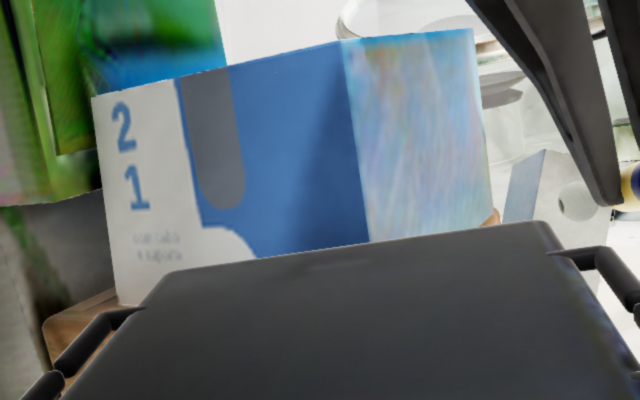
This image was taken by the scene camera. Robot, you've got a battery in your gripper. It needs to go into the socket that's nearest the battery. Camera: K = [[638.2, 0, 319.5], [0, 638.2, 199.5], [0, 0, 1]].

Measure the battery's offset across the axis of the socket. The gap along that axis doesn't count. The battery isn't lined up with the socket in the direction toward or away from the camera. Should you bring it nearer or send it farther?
Nearer

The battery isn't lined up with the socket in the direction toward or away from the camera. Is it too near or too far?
Too far

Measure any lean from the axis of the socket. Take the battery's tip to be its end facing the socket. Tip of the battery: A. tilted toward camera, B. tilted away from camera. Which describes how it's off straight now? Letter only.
B

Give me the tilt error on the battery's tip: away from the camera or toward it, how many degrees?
Away from the camera, 15°
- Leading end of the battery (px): (625, 190)
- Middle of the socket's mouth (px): (578, 201)
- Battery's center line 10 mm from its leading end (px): (634, 188)
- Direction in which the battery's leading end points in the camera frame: [0.28, 0.03, 0.96]
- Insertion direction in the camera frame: [0.02, 0.09, 1.00]
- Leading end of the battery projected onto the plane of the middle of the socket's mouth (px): (590, 199)
